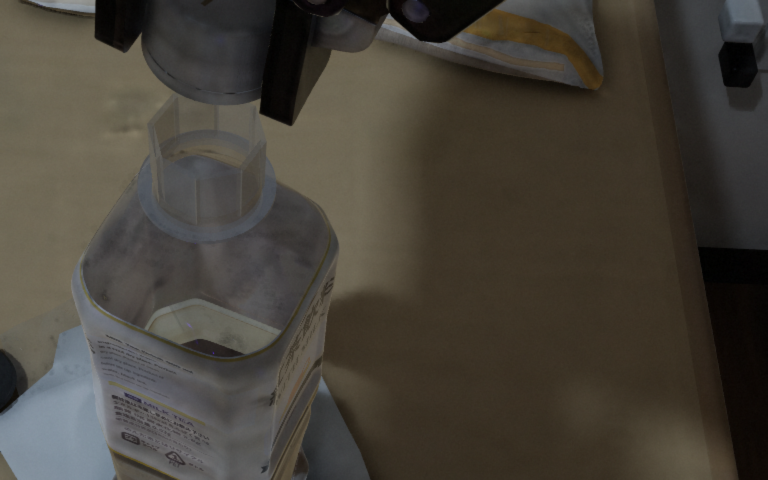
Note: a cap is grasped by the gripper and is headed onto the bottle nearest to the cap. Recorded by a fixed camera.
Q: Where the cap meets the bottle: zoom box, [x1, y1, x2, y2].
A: [50, 0, 380, 330]
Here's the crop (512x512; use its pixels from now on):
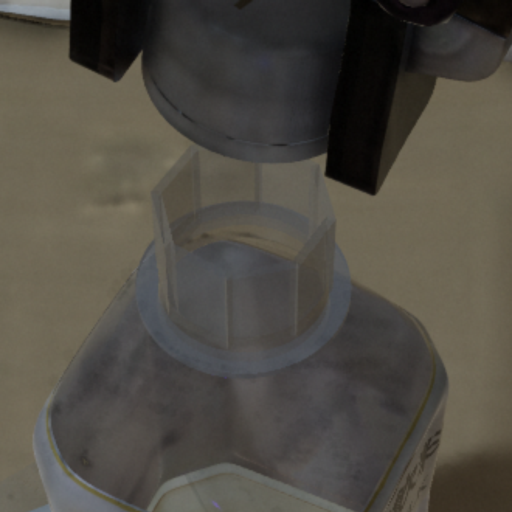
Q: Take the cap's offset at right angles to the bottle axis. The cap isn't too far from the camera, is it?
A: Yes, it is.
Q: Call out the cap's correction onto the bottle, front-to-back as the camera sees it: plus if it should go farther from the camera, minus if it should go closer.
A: -6 mm
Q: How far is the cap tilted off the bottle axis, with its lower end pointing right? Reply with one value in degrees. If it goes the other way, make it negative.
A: -6
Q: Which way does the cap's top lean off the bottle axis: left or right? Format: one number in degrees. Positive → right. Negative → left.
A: 6
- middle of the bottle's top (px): (244, 205)
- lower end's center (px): (260, 71)
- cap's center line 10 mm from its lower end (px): (267, 22)
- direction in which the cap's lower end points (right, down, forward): [-0.21, 0.53, 0.82]
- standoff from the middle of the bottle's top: 22 mm
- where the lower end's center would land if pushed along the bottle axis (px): (260, 172)
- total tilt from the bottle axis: 6°
